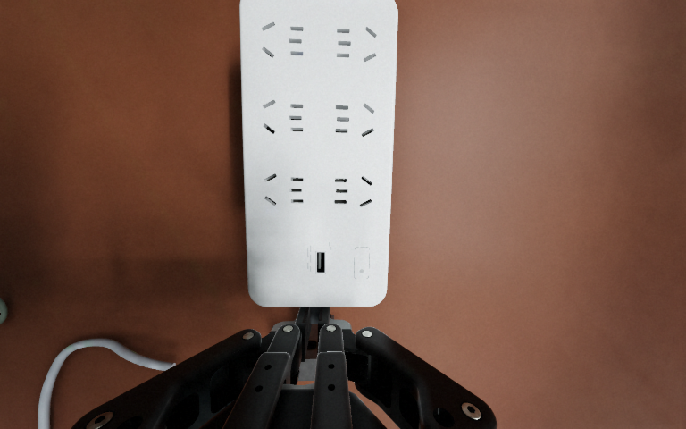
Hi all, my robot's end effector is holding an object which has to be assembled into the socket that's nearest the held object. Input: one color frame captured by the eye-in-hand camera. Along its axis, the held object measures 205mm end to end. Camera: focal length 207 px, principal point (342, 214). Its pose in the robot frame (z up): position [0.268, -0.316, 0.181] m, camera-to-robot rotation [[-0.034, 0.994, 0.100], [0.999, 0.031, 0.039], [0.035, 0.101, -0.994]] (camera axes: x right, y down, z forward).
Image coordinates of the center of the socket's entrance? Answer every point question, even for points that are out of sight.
(309, 345)
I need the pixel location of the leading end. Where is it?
(316, 321)
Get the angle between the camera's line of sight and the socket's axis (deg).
52
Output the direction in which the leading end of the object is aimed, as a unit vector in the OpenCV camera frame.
[-0.02, 0.99, 0.11]
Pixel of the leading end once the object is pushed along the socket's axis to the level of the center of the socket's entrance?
(315, 349)
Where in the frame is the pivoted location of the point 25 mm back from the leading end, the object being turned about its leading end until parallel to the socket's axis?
(316, 287)
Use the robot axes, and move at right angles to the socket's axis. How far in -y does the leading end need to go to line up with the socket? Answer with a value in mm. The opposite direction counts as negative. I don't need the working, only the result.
5
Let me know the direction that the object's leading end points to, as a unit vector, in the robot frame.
[1.00, 0.02, -0.01]
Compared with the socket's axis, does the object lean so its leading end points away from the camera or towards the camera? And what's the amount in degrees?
1° away
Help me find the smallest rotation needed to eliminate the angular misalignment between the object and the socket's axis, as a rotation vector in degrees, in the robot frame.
[0, -1, -1]
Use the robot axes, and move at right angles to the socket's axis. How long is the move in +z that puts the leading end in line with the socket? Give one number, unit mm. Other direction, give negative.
-4
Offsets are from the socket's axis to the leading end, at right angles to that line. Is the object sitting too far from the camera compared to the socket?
No
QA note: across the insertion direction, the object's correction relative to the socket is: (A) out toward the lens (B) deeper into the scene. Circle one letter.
B
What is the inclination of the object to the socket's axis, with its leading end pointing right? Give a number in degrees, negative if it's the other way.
1
